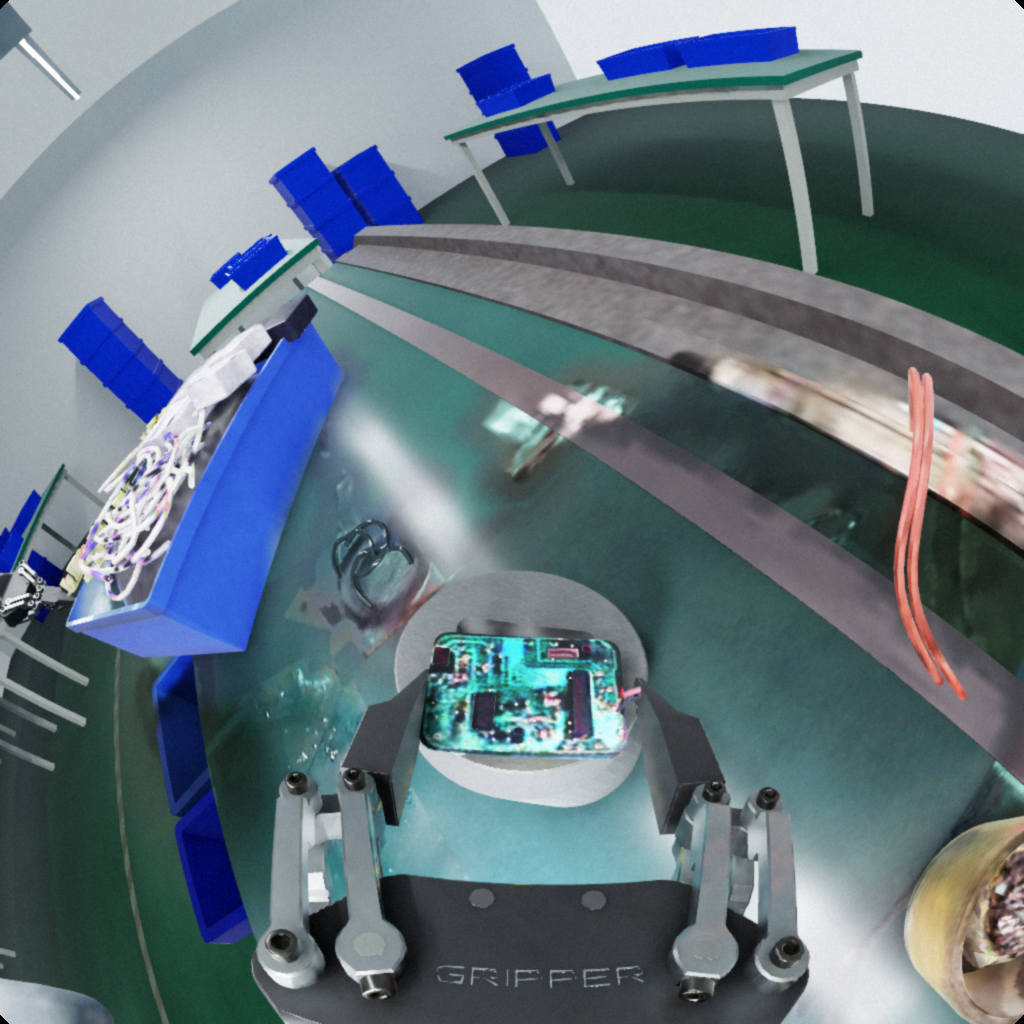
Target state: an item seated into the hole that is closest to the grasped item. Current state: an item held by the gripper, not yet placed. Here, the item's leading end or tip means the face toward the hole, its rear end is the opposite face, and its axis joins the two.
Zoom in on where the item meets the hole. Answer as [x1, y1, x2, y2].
[300, 450, 750, 900]
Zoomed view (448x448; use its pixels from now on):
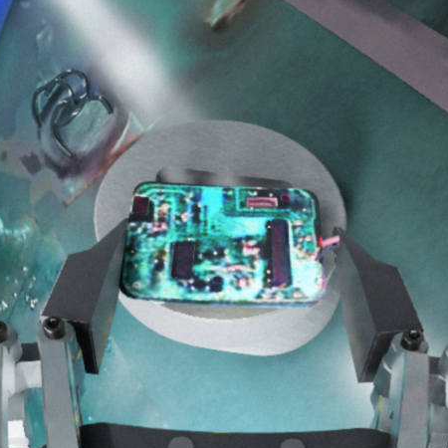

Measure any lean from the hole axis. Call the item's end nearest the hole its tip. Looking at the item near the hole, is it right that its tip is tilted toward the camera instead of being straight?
No

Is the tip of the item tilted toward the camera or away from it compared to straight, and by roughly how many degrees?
Away from the camera, 7°

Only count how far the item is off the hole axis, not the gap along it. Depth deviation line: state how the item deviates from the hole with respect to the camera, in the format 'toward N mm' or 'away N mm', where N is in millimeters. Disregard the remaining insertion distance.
toward 34.9 mm
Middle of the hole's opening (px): (221, 205)
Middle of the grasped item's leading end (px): (224, 271)
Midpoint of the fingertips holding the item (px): (231, 225)
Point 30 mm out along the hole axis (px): (225, 155)
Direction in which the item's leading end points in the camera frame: [-0.02, 0.73, 0.68]
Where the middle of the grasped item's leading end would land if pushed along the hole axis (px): (223, 280)
